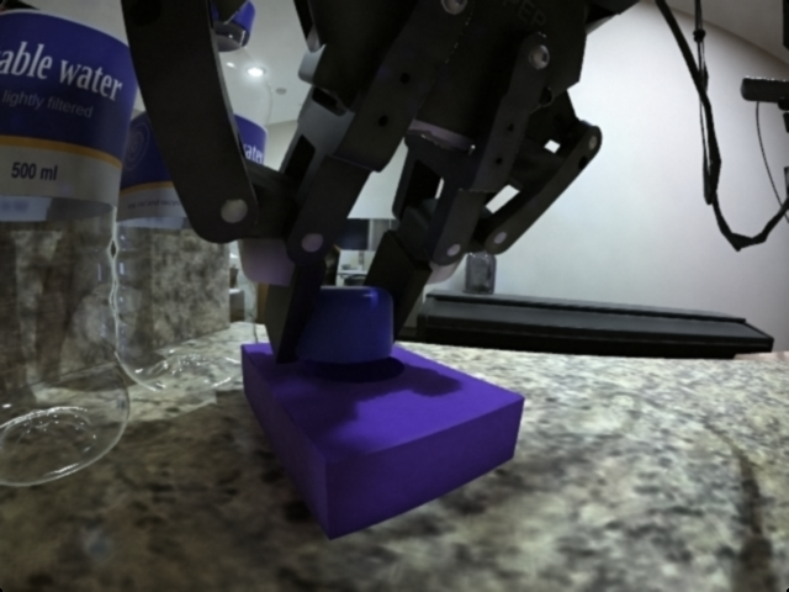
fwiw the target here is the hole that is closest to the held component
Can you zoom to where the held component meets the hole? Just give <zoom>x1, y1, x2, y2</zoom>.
<zoom>250, 180, 470, 400</zoom>
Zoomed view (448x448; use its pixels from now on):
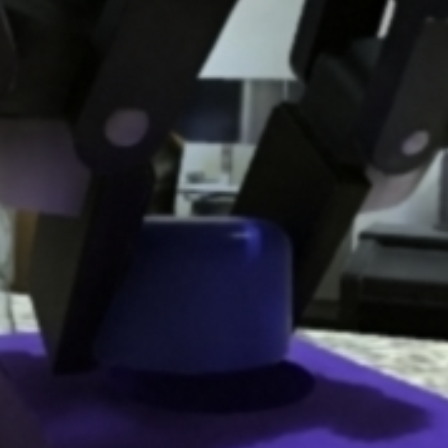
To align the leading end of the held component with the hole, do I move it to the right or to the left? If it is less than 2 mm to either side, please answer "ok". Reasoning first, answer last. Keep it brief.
Lower end at (189, 348), hole at (211, 376)
Gap along the axis ≈ 4.6 mm
Pushed straight in, it lands at (189, 377)
Its miss has a component of 22.0 px to the left
Scale that way ≈ 6.37 px/mm
Offset = 22.0 / 6.37 = 3.5 mm
So: Right
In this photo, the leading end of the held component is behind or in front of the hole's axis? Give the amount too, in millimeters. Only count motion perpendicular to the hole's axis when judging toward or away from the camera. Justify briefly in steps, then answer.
Lower end at (189, 348), hole at (211, 376)
Gap along the axis ≈ 4.6 mm
Pushed straight in, it lands at (189, 377)
Its miss has a component of 1.2 px toward the viewer
Scale that way ≈ 1.99 px/mm
Offset = 1.2 / 1.99 = 0.6 mm
So: 0.6 mm in front
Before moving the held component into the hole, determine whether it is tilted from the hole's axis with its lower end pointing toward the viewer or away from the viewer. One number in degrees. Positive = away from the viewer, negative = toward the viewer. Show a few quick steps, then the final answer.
If it were straight, the held component would be seen about 74° from end-on
It's seen about 77° from end-on
Its tail end leans 77 - 74 = 3° away from the viewer, so its lower end points toward the viewer
So: -3
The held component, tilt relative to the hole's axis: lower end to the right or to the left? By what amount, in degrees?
1° right
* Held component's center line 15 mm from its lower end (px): (190, 252)
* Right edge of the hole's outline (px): (314, 377)
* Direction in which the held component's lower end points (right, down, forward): [-0.02, 1.00, 0.06]
